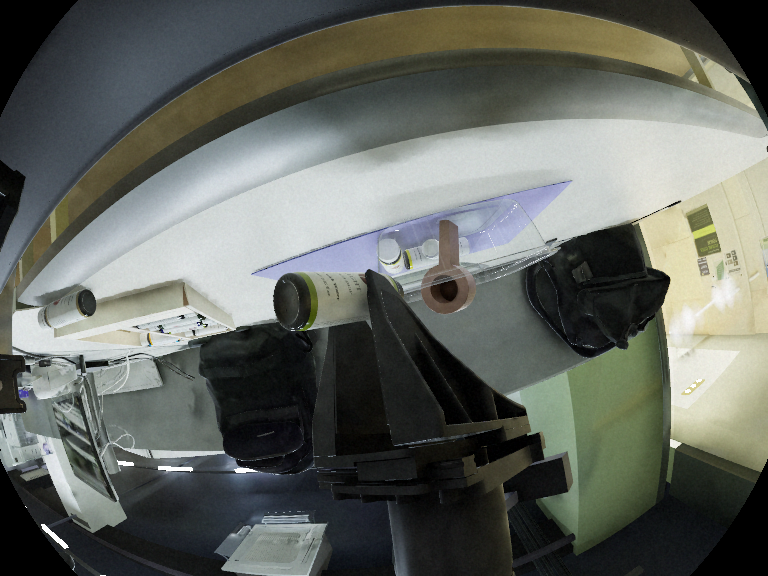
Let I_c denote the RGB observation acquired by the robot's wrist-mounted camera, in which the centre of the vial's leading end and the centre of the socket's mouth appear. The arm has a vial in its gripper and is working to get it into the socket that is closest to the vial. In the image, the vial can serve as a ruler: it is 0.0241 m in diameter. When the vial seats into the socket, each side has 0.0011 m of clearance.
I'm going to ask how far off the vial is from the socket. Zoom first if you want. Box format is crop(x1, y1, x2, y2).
crop(260, 130, 540, 410)
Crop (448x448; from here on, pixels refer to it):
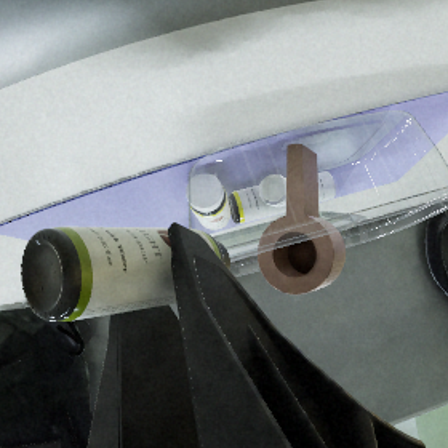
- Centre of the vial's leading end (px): [211, 262]
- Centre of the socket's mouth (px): [294, 254]
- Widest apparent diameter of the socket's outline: 46 px
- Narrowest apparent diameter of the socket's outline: 43 px
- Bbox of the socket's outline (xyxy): [272, 231, 316, 277]
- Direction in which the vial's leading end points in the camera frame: [0.61, -0.03, 0.79]
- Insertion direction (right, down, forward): [0.50, -0.02, 0.87]
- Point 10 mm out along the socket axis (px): [288, 255]
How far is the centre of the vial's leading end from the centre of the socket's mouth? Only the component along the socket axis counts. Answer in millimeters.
Can't tell exactly from this far: probably 90 to 118 mm. A closer look would settle it.
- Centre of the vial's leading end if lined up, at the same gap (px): [200, 262]
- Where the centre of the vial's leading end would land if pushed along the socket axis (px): [301, 254]
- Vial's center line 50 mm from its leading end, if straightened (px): [120, 270]
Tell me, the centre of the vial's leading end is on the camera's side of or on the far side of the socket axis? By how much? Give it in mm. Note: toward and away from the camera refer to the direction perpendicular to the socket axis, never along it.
Camera's side, 4.5 mm
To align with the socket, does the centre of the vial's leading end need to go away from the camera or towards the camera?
Away
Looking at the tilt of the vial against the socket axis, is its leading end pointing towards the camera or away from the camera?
Towards
